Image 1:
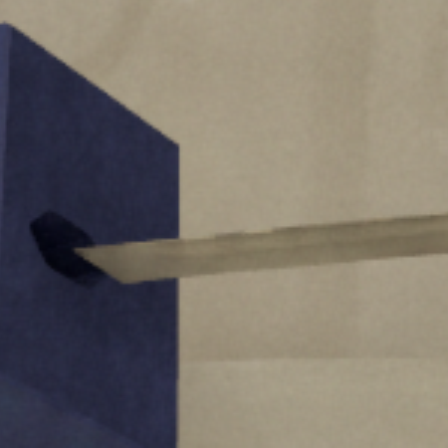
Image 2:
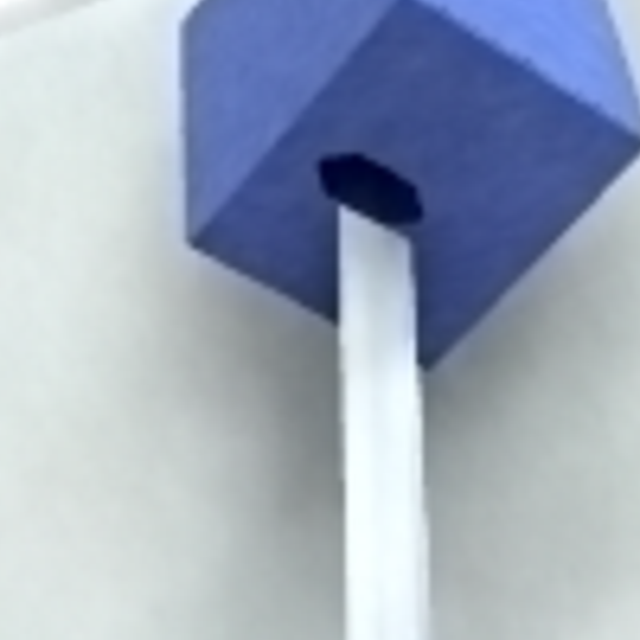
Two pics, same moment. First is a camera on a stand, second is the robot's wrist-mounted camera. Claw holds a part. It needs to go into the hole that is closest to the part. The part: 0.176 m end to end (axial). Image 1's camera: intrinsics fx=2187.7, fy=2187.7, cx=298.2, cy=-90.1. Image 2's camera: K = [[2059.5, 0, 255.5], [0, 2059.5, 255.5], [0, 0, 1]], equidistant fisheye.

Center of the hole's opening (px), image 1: [69, 250]
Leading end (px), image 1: [98, 266]
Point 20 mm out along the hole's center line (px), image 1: [252, 199]
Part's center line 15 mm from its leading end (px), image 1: [237, 253]
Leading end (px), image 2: [374, 223]
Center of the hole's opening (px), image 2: [370, 190]
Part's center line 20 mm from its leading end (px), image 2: [380, 384]
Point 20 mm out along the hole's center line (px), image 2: [389, 325]
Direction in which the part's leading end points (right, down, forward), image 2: [0.01, -0.72, 0.70]
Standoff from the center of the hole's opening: 2 mm
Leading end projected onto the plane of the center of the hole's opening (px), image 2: [372, 208]
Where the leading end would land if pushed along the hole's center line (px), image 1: [78, 272]
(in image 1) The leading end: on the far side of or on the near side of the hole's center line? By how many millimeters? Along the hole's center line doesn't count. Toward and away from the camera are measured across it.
1 mm to the far side
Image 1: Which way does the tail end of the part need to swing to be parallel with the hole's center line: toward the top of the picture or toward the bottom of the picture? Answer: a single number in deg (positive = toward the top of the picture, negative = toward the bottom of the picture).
8
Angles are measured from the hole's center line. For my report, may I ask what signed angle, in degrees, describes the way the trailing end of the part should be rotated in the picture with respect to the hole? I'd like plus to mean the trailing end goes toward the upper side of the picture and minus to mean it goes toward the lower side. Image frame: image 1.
+8°
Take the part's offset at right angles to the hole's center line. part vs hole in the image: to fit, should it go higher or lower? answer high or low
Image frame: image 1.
high
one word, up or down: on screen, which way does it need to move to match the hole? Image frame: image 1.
up
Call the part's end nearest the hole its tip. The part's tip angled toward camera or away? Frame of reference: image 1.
away
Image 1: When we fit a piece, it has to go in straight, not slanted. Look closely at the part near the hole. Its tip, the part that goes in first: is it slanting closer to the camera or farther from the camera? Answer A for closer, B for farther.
B
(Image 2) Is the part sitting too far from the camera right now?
Yes
